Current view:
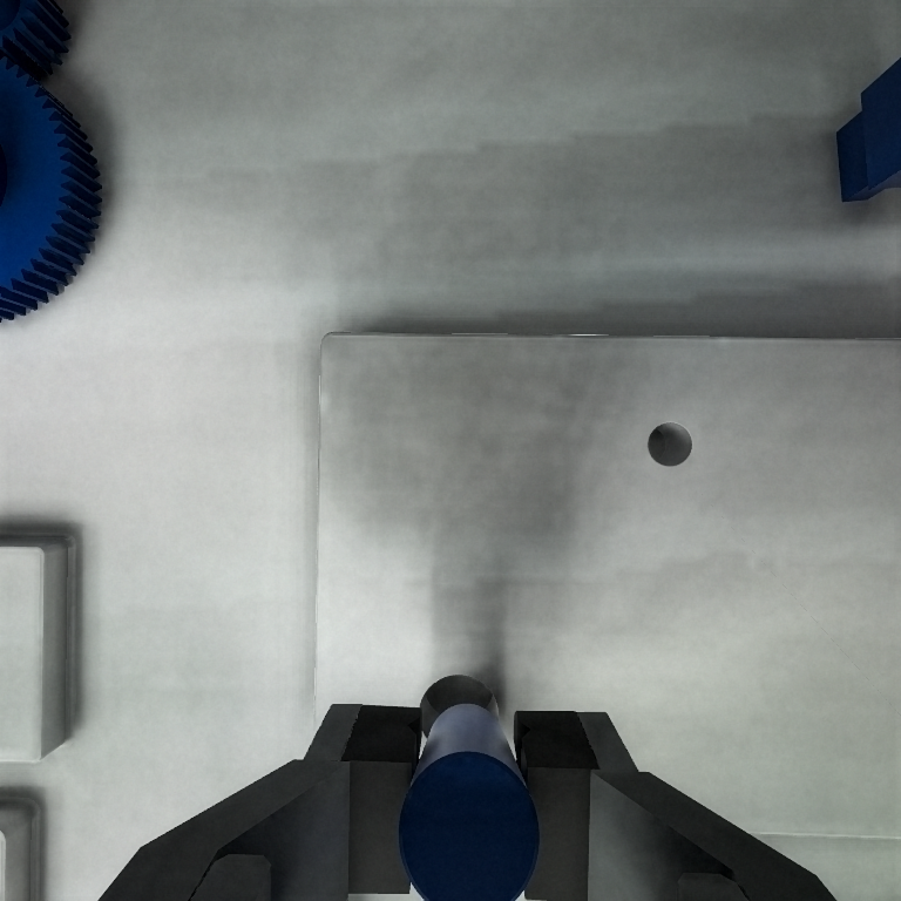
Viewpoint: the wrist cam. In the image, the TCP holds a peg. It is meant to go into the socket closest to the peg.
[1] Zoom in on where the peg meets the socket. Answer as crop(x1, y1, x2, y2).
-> crop(290, 581, 610, 901)
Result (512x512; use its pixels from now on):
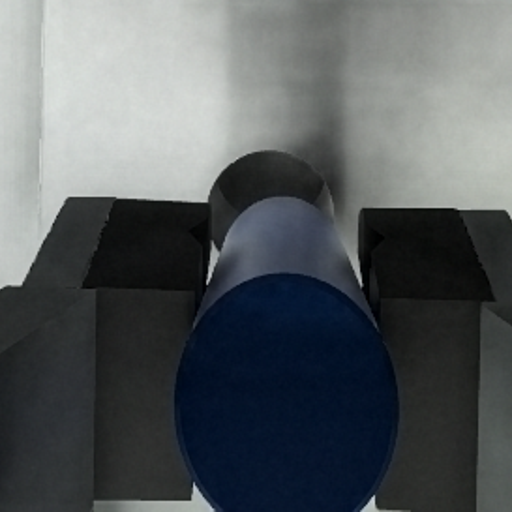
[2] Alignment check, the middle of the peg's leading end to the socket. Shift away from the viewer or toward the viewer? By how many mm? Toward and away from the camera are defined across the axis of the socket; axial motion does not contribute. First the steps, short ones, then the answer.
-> Leading end at [283, 265], socket at [269, 214]
Gap along the axis ≈ 4.8 mm
Pushed straight in, it lands at [282, 244]
Its miss has a component of 30.2 px away from the viewer
Scale that way ≈ 7.48 px/mm
Offset = 30.2 / 7.48 = 4.0 mm
Answer: toward, 4.0 mm
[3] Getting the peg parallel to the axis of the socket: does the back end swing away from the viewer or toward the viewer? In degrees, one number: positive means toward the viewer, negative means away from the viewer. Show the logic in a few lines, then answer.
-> Leading end at [283, 265]
30 mm back along its center line: [284, 330]
If it were straight, that would be at [286, 460]
The difference has a component of 114.5 px toward the viewer
At about 10.87 px/mm, that's 114.5 / 10.87 = 10.5 mm
Its back end leans asin(10.5 / 30) = 20° that way, so its leading end points away from the viewer
Answer: -20
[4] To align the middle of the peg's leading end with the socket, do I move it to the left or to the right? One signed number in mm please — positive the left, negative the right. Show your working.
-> Leading end at [283, 265], socket at [269, 214]
Gap along the axis ≈ 4.8 mm
Pushed straight in, it lands at [282, 244]
Its miss has a component of 13.1 px to the right
Scale that way ≈ 7.49 px/mm
Offset = 13.1 / 7.49 = 1.7 mm
Answer: 1.7
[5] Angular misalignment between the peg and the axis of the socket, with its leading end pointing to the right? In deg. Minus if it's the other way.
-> 0
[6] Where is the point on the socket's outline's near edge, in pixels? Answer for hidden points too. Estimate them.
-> [269, 151]
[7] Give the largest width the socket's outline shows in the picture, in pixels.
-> 127 px
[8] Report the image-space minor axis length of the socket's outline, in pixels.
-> 123 px
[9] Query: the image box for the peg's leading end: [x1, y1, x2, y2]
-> [220, 195, 346, 339]
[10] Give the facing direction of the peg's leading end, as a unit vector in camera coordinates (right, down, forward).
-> [0.03, 0.35, 0.94]
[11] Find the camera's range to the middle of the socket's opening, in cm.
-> 12.2 cm
